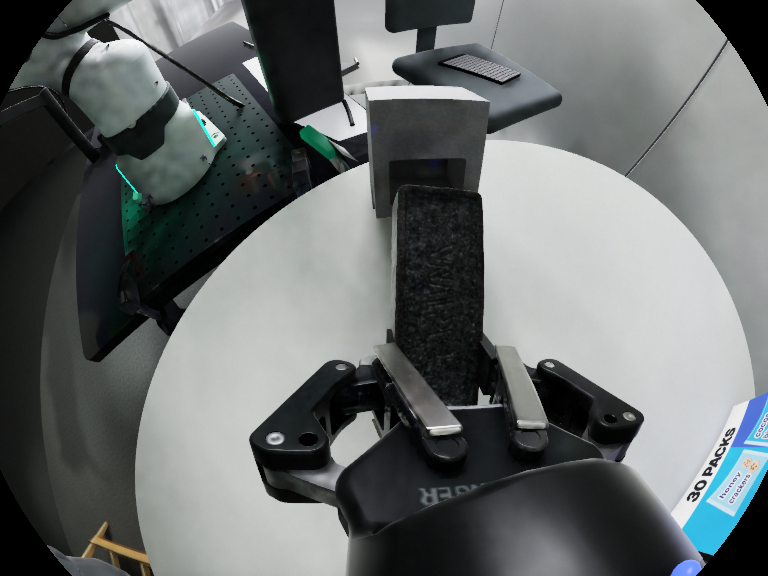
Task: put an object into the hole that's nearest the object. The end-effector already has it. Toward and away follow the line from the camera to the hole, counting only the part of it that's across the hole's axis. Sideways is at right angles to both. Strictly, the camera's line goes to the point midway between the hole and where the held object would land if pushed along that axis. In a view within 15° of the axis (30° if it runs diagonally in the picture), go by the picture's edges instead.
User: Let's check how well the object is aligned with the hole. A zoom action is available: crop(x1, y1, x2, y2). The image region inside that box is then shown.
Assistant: crop(260, 40, 610, 390)
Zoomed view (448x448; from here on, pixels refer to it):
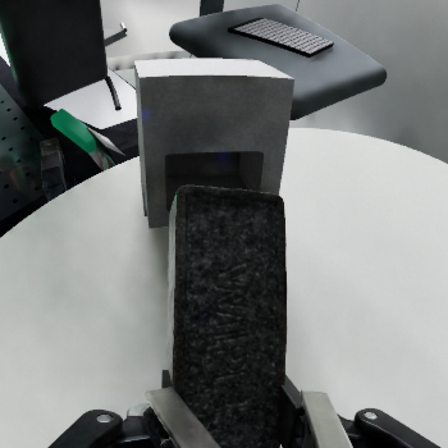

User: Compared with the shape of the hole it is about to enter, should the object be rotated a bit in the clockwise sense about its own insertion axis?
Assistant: No

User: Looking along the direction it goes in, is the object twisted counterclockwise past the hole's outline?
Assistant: No.
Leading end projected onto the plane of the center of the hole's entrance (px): [214, 180]
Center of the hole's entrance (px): [214, 181]
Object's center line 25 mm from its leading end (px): [224, 250]

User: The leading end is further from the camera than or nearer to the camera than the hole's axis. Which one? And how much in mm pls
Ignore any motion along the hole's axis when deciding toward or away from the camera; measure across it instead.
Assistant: Nearer, 0.1 mm
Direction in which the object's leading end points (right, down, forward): [0.02, -1.00, 0.04]
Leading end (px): [224, 199]
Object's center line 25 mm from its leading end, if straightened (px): [237, 228]
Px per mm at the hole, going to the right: 1.9
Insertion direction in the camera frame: [-0.10, -0.73, 0.67]

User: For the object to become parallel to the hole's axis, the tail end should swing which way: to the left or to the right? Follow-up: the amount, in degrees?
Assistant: Right, 23°

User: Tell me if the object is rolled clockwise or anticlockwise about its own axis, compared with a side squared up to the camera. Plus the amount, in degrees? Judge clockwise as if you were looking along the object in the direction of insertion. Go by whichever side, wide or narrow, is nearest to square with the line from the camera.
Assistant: Clockwise, 14°

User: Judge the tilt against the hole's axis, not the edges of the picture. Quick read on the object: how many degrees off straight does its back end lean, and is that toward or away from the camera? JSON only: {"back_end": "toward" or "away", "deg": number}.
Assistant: {"back_end": "away", "deg": 35}

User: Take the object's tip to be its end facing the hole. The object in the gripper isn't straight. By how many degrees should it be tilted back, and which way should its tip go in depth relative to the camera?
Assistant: 35°, tip away from the camera

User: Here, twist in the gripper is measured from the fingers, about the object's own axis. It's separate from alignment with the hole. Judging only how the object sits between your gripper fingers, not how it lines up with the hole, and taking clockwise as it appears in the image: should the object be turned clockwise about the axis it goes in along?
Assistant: No

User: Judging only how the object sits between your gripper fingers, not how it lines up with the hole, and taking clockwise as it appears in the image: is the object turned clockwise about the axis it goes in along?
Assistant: Yes
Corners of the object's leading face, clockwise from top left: [180, 183], [281, 192], [259, 213], [172, 206]
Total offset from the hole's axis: 0.3 mm
